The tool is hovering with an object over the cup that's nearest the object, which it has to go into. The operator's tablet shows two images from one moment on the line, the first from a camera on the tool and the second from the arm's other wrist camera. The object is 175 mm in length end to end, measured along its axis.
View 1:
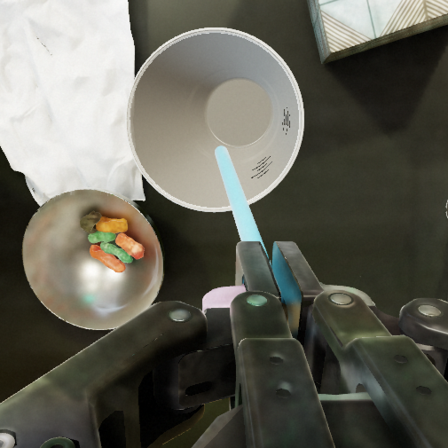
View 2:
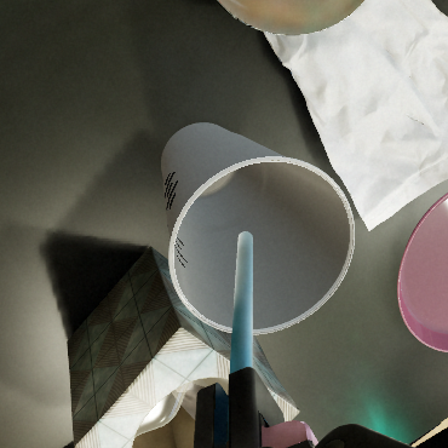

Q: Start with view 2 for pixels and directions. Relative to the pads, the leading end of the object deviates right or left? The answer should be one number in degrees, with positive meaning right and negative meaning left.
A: 0
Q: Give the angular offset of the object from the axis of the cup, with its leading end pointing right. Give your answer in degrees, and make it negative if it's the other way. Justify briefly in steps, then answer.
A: Leading end at [245, 237]
50 mm back along its center line: [244, 277]
If it were straight, that would be at [276, 283]
The difference has a component of 31.6 px left
At about 2.35 px/mm, that's 31.6 / 2.35 = 13.4 mm
Its tail end leans asin(13.4 / 50) = 16° that way, so its leading end points right
=> 16
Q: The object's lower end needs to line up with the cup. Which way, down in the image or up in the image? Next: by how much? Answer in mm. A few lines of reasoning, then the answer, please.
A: Leading end at [245, 237], cup at [266, 251]
Gap along the axis ≈ 3.4 mm
Pushed straight in, it lands at [243, 234]
Its miss has a component of 19.8 px up in the image
Scale that way ≈ 1.84 px/mm
Offset = 19.8 / 1.84 = 10.8 mm
=> down, 10.8 mm
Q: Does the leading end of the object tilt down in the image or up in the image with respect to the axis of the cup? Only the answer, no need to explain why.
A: down
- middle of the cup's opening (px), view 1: [212, 123]
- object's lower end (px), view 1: [221, 151]
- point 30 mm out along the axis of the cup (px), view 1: [203, 126]
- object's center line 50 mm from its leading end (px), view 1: [231, 181]
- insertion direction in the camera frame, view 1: [0.16, -0.27, 0.95]
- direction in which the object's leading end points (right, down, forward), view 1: [-0.06, -0.45, 0.89]
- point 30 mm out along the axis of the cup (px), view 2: [284, 277]
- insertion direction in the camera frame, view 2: [-0.32, -0.53, 0.78]
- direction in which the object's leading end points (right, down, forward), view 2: [-0.06, -0.50, 0.87]
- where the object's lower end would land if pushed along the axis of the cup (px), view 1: [221, 151]
